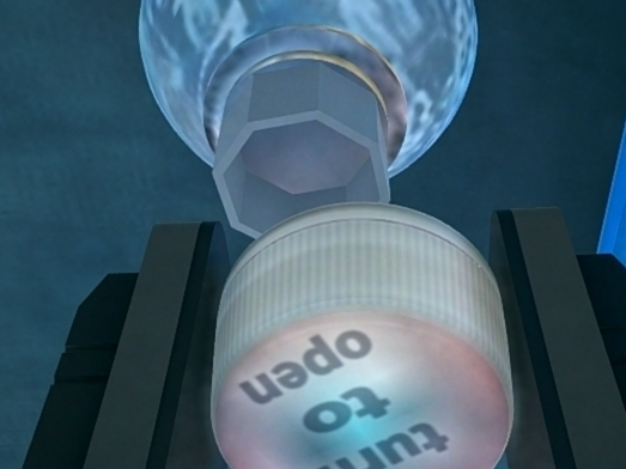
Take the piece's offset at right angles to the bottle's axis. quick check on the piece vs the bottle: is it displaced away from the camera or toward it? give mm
toward the camera, 6 mm

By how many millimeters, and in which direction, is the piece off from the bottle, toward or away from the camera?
6 mm toward the camera

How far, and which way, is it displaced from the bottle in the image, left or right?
7 mm right

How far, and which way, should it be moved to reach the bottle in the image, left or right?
7 mm left

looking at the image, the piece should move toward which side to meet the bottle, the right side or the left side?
the left side

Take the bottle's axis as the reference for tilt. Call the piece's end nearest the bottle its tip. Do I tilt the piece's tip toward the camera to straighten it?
Yes.

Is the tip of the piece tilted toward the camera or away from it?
away

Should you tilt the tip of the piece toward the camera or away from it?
toward
